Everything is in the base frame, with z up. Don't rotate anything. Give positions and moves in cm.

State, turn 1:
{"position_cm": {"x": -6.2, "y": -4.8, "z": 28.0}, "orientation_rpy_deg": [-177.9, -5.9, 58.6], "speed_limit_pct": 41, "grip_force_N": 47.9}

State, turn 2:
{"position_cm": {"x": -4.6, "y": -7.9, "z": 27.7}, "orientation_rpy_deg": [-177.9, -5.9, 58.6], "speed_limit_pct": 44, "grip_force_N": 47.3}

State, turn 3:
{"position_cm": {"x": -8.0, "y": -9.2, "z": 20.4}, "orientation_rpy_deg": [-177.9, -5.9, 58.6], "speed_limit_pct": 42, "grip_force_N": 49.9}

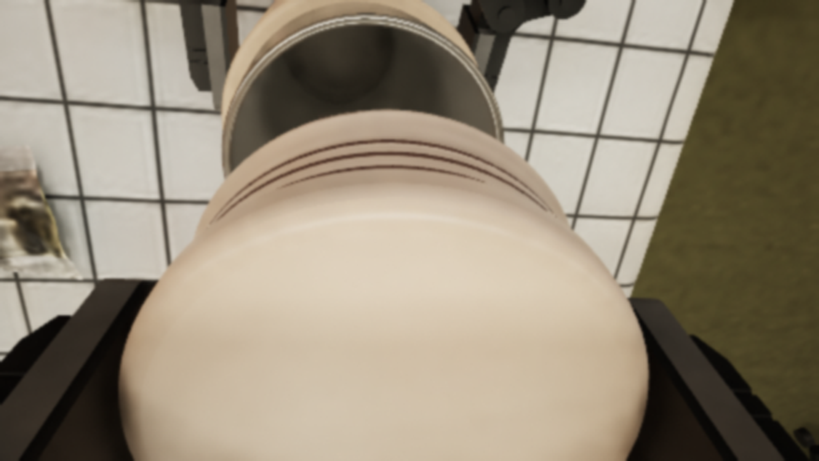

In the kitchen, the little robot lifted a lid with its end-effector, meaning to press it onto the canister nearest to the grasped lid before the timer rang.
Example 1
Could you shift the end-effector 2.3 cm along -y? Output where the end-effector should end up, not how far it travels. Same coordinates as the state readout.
{"x": -8.0, "y": -11.5, "z": 20.4}
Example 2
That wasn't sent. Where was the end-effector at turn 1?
{"x": -6.2, "y": -4.8, "z": 28.0}
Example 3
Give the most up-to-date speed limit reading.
42%
